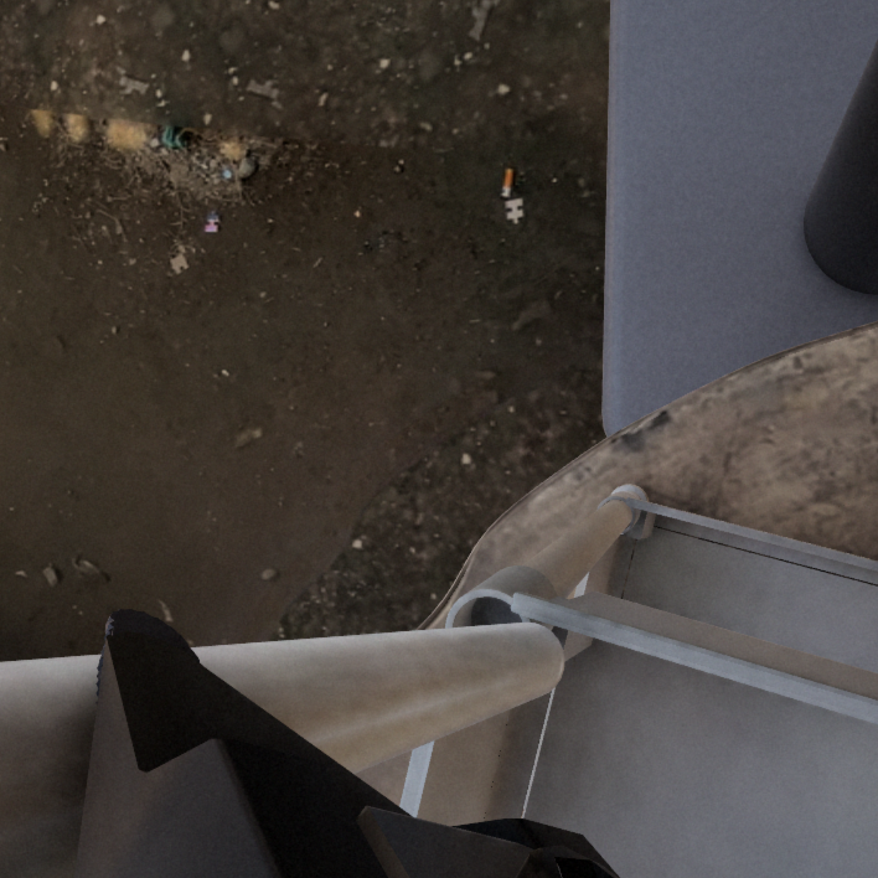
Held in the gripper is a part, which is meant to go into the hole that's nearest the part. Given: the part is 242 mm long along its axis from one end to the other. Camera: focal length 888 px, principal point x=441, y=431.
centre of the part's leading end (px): x=529, y=659
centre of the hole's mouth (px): x=488, y=634
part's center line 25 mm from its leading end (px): x=493, y=668
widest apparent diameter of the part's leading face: 76 px
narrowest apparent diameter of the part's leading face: 71 px
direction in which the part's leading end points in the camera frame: [0.33, 0.18, 0.93]
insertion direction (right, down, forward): [0.29, -0.01, 0.96]
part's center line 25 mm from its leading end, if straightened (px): x=499, y=697
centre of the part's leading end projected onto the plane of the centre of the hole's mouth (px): x=531, y=656
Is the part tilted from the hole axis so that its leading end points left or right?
right
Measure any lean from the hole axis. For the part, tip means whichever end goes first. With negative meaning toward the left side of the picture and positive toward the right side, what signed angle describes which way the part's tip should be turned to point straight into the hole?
-3°
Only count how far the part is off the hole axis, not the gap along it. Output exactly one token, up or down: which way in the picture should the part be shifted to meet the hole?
up
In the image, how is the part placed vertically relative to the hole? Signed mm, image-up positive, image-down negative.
-3.7 mm
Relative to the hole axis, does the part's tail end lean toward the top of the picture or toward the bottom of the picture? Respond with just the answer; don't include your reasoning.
up
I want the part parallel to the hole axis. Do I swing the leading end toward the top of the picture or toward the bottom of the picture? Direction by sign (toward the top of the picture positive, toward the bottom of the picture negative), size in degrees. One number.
11
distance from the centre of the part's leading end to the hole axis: 0.0096 m
